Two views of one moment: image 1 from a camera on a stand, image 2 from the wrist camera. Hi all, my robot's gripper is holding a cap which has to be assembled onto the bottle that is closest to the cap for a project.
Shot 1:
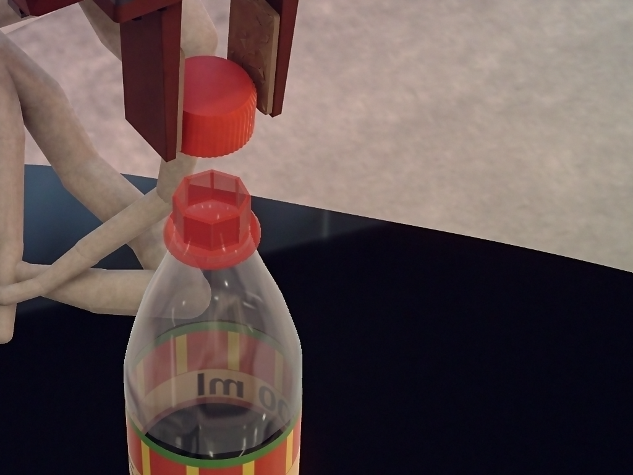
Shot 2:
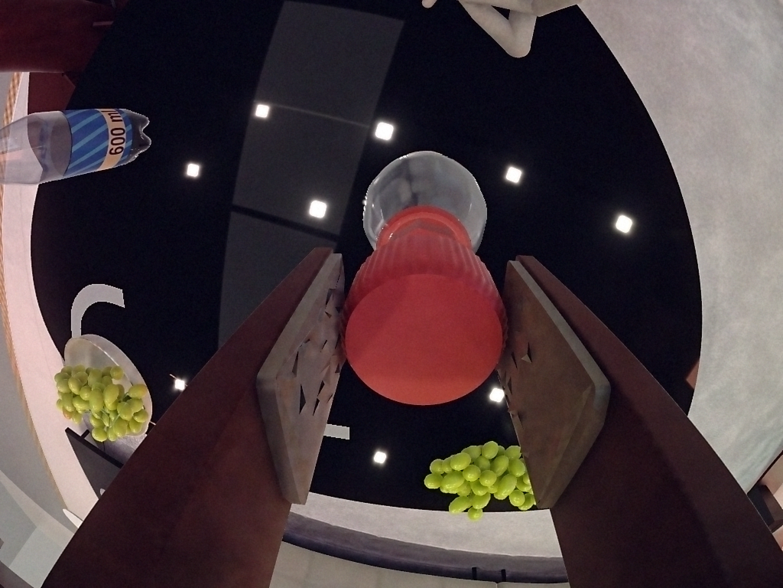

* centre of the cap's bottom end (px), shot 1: (205, 123)
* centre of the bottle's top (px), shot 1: (211, 196)
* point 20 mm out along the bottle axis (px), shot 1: (211, 150)
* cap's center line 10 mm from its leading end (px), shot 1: (206, 99)
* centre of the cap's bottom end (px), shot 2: (423, 303)
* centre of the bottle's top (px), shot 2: (423, 270)
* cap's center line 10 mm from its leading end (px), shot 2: (423, 329)
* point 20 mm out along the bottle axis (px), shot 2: (422, 299)
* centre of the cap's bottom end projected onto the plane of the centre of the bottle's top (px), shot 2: (424, 260)
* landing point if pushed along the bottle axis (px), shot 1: (206, 190)

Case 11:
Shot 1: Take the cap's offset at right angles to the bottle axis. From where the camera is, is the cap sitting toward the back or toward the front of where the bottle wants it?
back

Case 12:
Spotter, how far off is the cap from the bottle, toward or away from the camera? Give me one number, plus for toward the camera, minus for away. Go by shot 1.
-2.6 mm

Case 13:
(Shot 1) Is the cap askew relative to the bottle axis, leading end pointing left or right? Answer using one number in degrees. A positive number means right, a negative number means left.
-2.7

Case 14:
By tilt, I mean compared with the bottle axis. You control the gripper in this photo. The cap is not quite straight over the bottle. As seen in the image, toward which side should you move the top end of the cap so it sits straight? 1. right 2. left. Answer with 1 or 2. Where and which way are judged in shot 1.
2

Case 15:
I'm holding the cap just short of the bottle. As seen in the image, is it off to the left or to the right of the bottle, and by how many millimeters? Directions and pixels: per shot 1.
To the left, 1.7 mm

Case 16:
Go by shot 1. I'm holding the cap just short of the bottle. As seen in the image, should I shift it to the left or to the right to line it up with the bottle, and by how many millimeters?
To the right, 1.7 mm
